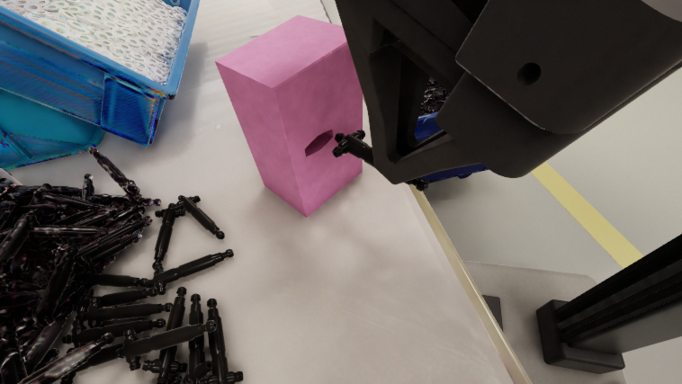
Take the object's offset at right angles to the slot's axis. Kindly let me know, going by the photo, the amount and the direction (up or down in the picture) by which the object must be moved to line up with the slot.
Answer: Down, 7.4 mm
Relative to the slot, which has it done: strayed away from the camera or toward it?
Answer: away
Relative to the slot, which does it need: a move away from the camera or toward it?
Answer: toward
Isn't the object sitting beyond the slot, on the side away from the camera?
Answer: Yes
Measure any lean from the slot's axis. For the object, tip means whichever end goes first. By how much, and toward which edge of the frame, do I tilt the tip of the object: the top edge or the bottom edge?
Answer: 2° toward the bottom edge
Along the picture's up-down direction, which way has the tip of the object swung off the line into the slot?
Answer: Upward
